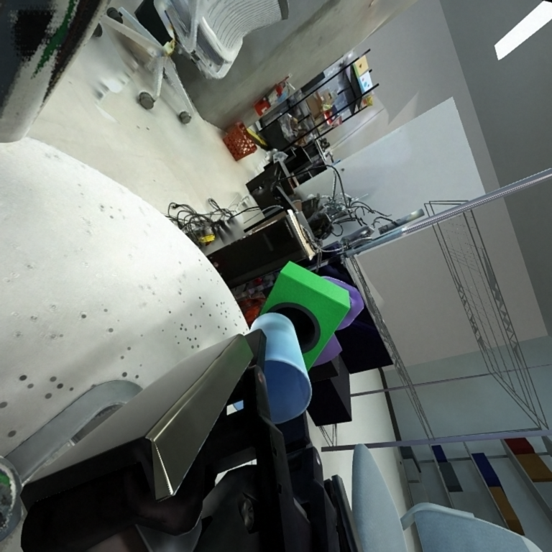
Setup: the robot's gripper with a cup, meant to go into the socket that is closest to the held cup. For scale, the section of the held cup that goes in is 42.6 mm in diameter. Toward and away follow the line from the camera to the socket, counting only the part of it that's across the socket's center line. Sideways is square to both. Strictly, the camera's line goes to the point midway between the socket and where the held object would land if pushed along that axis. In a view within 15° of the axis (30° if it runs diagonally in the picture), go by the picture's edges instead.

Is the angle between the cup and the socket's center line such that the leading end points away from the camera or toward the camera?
Away
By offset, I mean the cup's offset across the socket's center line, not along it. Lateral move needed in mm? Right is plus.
13.4 mm
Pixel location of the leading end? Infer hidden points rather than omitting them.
(272, 332)
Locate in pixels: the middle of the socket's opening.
(290, 329)
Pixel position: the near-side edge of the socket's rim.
(299, 309)
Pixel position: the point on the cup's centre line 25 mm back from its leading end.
(272, 349)
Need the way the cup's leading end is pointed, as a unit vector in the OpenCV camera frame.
[0.01, -0.30, 0.95]
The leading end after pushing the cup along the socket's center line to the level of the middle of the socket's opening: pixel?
(277, 323)
